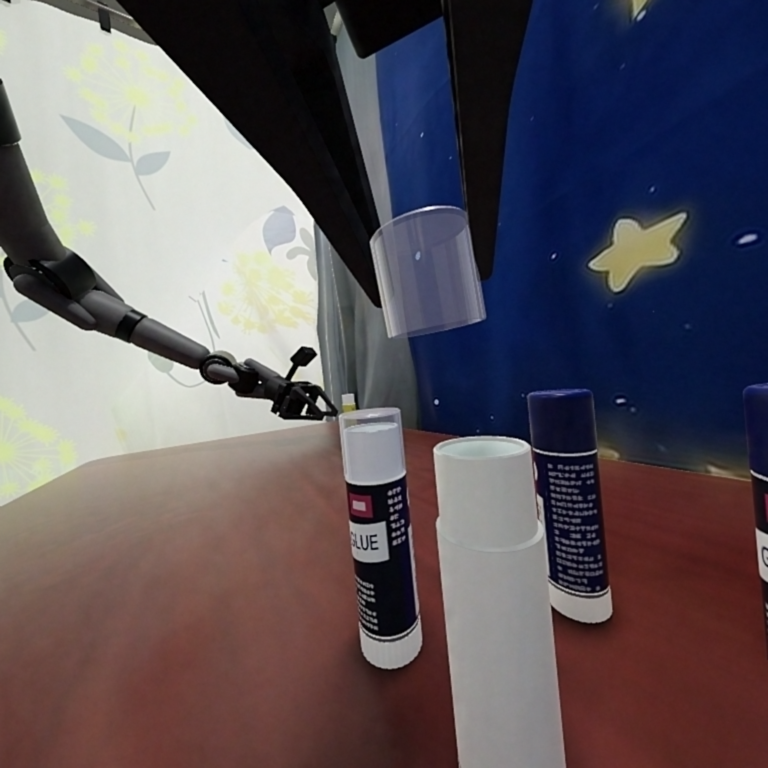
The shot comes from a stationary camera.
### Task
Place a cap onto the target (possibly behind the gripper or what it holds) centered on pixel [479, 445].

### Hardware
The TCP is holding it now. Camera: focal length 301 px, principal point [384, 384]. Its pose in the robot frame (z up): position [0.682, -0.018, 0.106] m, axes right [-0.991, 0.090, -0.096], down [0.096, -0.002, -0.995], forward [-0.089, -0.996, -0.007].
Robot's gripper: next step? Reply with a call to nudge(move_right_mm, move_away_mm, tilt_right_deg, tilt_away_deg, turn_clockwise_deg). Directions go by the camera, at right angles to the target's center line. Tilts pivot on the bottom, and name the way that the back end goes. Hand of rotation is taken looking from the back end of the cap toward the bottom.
nudge(8.0, -2.7, 5, 5, 0)
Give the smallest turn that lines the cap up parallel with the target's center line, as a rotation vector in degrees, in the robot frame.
[4, -6, 0]
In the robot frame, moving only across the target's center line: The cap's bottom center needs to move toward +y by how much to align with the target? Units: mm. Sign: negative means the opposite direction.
5
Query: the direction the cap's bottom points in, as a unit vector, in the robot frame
[-0.10, -0.06, -0.99]
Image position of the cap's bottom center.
[436, 329]
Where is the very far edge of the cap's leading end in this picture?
[438, 331]
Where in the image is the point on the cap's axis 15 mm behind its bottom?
[425, 270]
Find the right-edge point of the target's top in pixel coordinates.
[529, 443]
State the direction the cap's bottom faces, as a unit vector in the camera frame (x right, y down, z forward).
[0.19, 0.98, 0.08]
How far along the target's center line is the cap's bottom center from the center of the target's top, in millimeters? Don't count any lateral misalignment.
30 mm
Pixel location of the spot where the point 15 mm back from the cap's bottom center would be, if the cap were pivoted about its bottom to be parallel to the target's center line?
[430, 271]
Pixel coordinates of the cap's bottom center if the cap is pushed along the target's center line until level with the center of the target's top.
[447, 444]
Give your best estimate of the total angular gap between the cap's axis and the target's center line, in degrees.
7°
